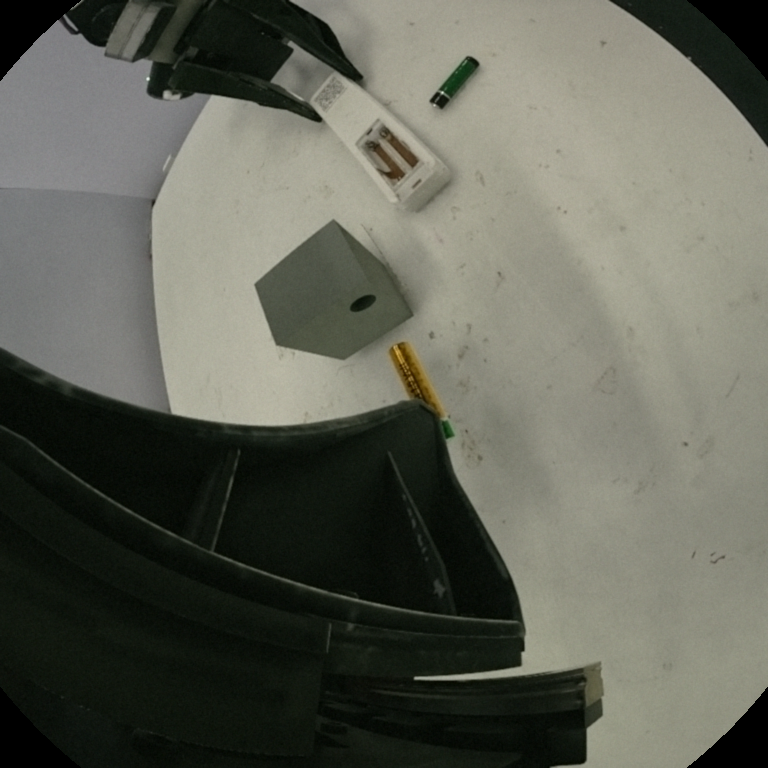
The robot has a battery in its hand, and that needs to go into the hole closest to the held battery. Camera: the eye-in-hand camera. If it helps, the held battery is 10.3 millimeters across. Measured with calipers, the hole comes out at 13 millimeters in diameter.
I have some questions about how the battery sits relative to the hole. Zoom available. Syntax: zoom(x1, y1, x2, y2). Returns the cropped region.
zoom(290, 230, 480, 420)
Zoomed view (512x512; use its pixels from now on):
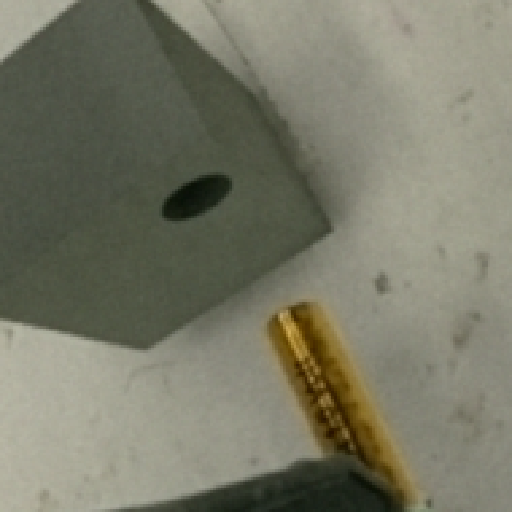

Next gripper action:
Tilt the battery's back end 10° farther from the camera, pivoting on its leading end. Shift the battery 4.7 mm left and 3.4 mm farther from the camera. Then push it straight in.

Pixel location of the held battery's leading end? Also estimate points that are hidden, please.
[293, 319]

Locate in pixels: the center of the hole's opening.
[196, 198]

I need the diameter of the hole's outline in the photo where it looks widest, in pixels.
78 px

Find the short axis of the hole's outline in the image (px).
35 px

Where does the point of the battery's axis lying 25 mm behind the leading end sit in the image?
[362, 461]

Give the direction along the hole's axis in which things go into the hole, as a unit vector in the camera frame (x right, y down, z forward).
[-0.43, -0.87, 0.22]

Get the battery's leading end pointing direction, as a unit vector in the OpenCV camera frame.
[-0.37, -0.85, 0.38]

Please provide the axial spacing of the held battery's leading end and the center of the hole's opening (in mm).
27.6 mm

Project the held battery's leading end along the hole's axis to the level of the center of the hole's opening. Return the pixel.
[217, 176]

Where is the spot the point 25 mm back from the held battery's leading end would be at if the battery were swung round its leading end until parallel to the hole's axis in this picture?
[368, 464]

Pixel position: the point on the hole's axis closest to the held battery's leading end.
[269, 339]

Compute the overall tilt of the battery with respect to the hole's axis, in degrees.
10°
